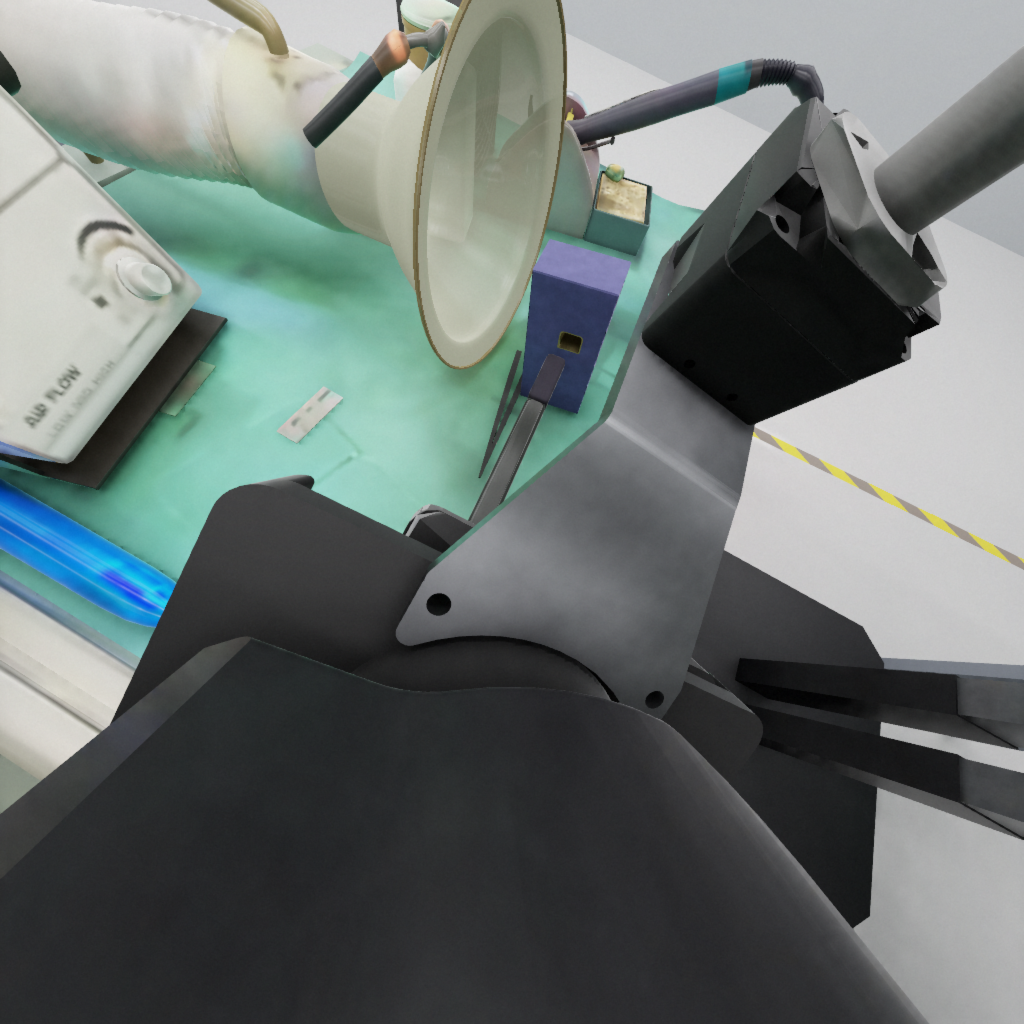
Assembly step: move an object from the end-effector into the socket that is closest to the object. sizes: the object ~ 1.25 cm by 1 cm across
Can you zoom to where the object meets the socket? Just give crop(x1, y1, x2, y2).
crop(520, 290, 640, 410)
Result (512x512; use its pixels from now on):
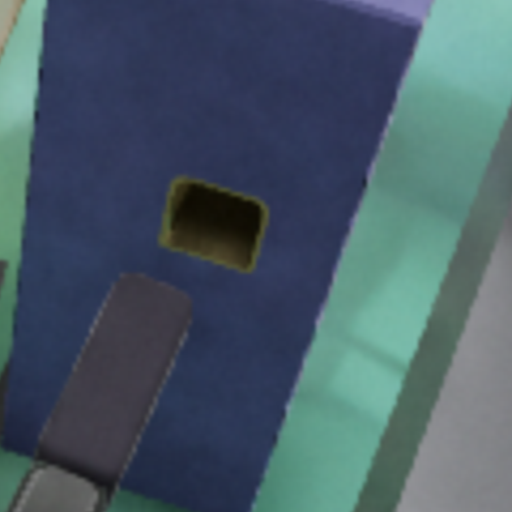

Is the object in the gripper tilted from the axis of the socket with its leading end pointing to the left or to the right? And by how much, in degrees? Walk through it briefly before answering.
Leading end at [154, 302]
30 mm back along its center line: [87, 446]
If it were straight, that would be at [89, 449]
The difference has a component of 3.5 px to the left
At about 7.1 px/mm, that's 3.5 / 7.1 = 0.5 mm
Its tail end leans asin(0.5 / 30) = 1° that way, so its leading end points to the right
Final answer: 1° right

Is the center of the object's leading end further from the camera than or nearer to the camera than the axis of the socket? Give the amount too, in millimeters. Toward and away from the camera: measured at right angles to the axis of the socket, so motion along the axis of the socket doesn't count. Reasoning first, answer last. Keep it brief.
Leading end at [154, 302], socket at [213, 224]
Gap along the axis ≈ 24.3 mm
Pushed straight in, it lands at [201, 195]
Its miss has a component of 21.5 px nearer to the camera
Scale that way ≈ 5.59 px/mm
Offset = 21.5 / 5.59 = 3.8 mm
Final answer: 3.8 mm nearer

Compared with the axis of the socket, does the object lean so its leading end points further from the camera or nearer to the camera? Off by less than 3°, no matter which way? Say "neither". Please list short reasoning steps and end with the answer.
If it were straight, the object would be seen about 43° from end-on
It's seen about 42° from end-on
Its tail end leans 43 - 42 = 1° nearer to the camera, so its leading end points further from the camera
Final answer: neither

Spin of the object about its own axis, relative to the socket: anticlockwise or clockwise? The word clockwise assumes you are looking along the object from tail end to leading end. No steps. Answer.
clockwise
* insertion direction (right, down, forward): [0.35, -0.86, 0.37]
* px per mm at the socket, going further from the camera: 5.5
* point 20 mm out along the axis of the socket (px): [175, 311]
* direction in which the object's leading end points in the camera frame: [0.37, -0.85, 0.38]
